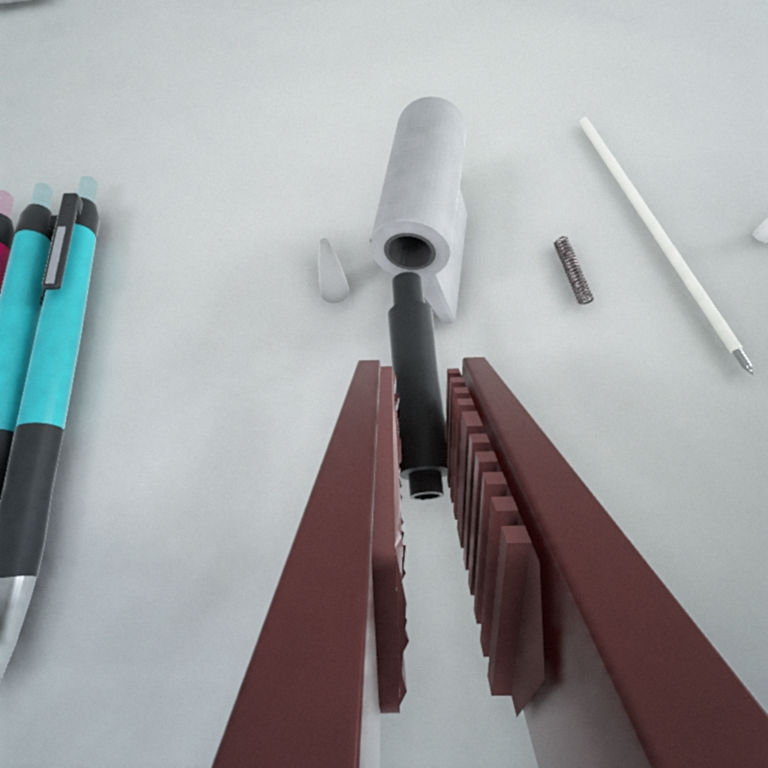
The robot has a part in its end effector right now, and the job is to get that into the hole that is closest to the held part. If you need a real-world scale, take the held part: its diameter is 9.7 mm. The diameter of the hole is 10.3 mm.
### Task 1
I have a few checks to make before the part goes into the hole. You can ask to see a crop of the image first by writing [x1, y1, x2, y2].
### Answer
[320, 180, 570, 430]
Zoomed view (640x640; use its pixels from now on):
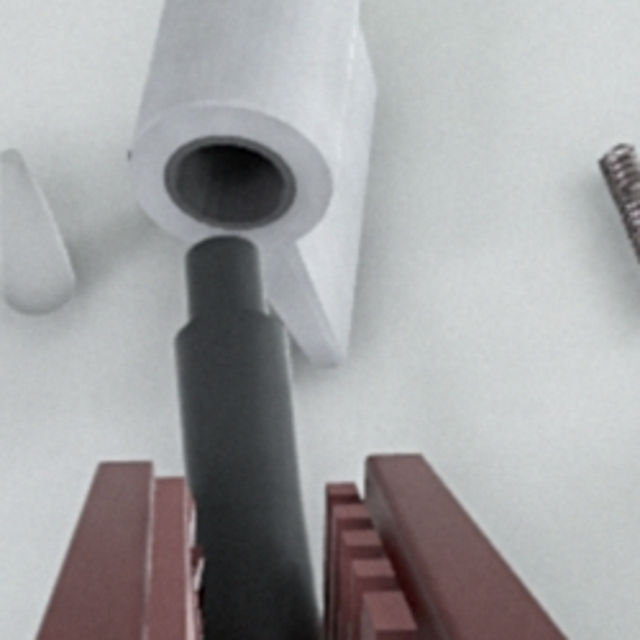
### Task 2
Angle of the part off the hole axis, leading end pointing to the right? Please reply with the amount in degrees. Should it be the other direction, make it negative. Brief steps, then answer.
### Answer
Leading end at [222, 261]
30 mm back along its center line: [251, 570]
If it were straight, that would be at [167, 573]
The difference has a component of 81.4 px to the right
At about 13.13 px/mm, that's 81.4 / 13.13 = 6.2 mm
Its tail end leans asin(6.2 / 30) = 12° that way, so its leading end points to the left
Answer: -12
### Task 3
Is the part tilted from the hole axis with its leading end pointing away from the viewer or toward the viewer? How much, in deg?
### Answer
Away, 3°
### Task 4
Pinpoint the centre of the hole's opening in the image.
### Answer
[229, 185]
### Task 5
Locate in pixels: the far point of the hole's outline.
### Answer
[222, 222]
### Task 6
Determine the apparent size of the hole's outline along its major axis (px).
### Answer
114 px
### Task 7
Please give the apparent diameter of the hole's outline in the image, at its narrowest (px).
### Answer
79 px
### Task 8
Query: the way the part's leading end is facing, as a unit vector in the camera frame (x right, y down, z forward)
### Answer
[-0.05, -0.89, 0.46]
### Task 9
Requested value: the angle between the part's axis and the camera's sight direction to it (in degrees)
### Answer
50°
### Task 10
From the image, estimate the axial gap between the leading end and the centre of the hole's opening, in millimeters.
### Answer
8.4 mm
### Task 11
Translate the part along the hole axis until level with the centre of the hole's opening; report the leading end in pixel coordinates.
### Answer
[234, 188]
